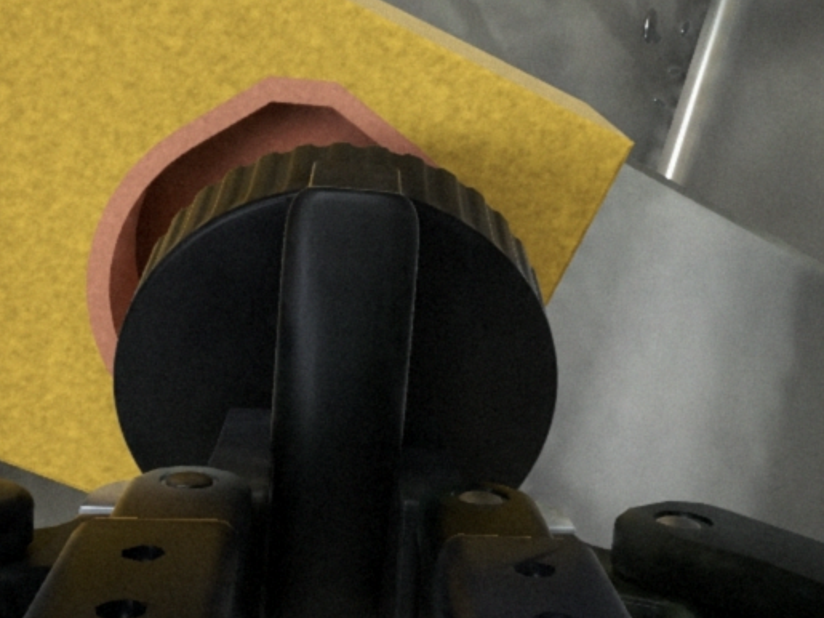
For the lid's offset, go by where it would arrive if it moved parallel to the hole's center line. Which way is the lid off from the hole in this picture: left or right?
right
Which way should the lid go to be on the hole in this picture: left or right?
left
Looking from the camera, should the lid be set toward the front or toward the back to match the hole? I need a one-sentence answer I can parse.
It should be set toward the back.
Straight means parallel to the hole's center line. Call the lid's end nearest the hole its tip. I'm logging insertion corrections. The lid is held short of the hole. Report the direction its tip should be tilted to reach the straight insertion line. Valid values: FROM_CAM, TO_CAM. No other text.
FROM_CAM
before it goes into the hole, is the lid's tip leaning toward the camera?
yes
